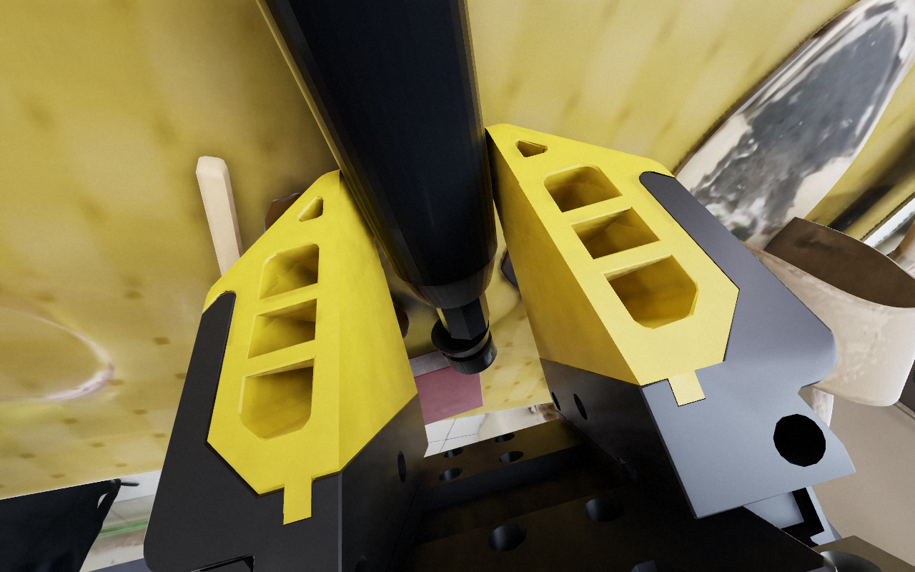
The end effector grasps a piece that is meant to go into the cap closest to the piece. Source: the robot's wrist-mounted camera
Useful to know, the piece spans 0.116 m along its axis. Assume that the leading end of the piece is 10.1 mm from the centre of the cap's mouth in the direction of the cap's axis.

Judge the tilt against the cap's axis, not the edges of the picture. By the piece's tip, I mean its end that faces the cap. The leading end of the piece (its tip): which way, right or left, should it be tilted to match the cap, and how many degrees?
Right, 4°

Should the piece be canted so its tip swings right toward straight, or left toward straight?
Right

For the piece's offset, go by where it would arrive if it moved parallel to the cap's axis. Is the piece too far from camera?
No

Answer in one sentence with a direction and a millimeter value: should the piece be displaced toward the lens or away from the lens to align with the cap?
It should be displaced 5.3 mm away from the lens.

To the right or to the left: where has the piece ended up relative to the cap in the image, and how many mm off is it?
To the right, 4.0 mm

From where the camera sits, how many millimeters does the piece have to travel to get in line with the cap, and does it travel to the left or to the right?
4.0 mm, to the left
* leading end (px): (466, 320)
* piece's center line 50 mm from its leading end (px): (435, 216)
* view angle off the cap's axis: 37°
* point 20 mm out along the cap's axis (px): (446, 300)
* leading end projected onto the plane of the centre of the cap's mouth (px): (472, 333)
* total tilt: 4°
